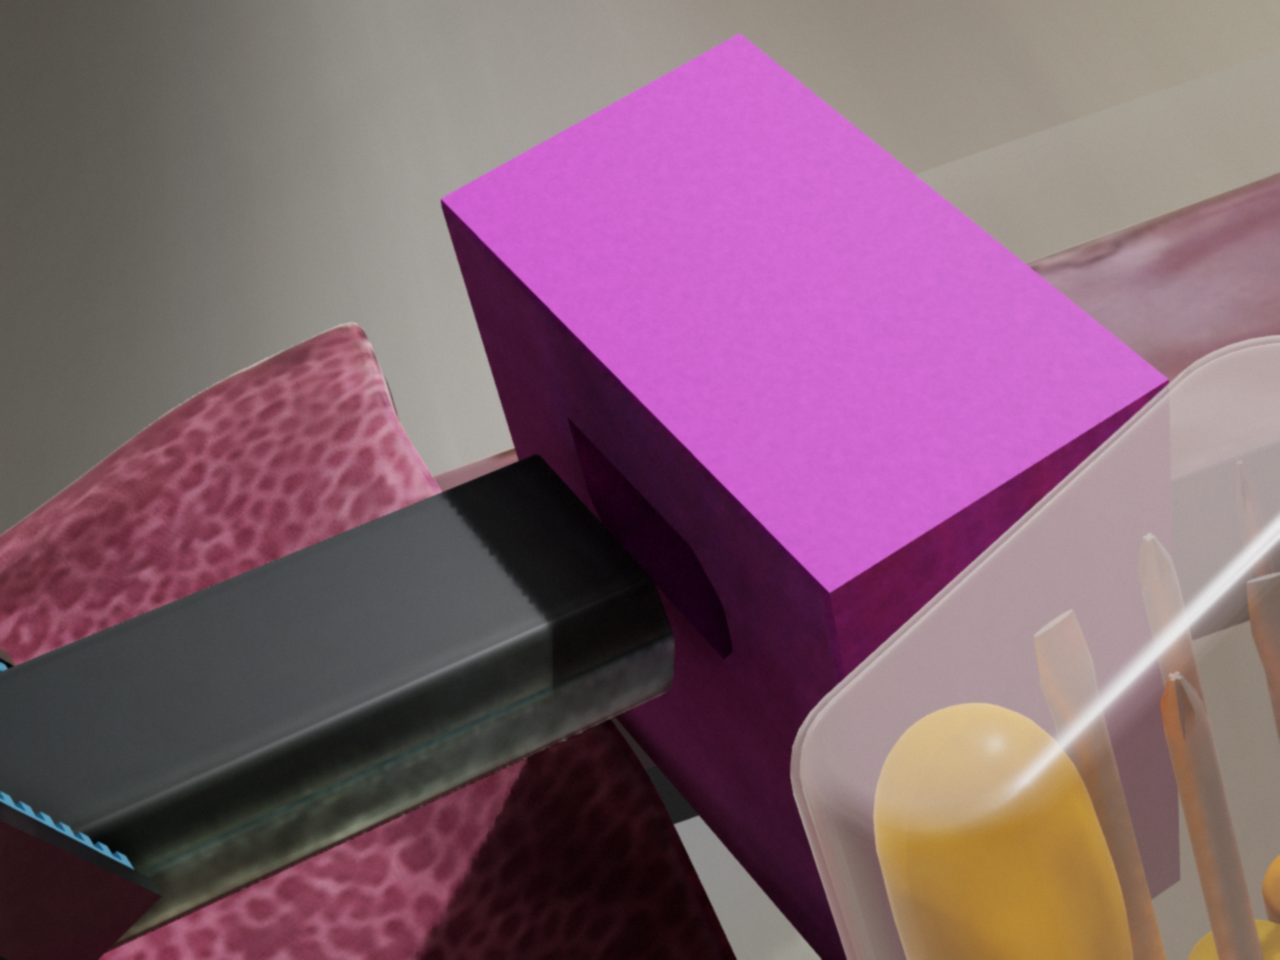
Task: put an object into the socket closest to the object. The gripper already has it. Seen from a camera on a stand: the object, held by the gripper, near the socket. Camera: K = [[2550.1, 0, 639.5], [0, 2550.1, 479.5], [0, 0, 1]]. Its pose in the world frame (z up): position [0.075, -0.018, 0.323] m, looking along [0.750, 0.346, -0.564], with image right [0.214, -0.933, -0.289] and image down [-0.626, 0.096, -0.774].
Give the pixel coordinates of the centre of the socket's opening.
(652, 544)

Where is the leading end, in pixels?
(605, 580)

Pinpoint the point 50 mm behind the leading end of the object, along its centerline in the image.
(315, 707)

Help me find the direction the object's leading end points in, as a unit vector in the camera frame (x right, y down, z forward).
[0.84, -0.35, 0.41]

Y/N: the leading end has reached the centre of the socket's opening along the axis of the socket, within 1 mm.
No

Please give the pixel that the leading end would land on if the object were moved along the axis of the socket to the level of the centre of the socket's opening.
(646, 555)

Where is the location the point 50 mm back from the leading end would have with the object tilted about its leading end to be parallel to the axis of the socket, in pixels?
(326, 750)

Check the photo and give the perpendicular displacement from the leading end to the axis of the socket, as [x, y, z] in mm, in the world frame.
[-3.5, -3.3, 4.9]

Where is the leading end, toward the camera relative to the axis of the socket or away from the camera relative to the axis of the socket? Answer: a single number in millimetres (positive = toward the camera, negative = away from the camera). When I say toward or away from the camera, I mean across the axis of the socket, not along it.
-6.8

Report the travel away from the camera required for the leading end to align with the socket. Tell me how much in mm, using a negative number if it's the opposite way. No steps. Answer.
-6.8

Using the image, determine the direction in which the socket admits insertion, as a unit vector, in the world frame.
[0.68, -0.73, 0.00]

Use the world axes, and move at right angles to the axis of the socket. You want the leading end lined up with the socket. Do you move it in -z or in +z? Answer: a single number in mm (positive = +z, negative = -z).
+4.9

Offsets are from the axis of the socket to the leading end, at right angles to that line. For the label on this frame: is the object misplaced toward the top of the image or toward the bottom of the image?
Bottom

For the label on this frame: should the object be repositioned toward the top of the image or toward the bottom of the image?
Top

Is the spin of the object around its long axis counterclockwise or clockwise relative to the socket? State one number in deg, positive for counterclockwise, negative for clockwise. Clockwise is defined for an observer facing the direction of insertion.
-1

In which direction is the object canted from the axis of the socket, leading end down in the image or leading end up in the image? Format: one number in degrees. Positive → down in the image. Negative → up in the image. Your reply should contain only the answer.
+7

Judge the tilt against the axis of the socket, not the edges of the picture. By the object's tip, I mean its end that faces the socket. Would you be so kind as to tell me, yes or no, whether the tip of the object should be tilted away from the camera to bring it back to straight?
No

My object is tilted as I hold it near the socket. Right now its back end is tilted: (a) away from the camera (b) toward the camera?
b
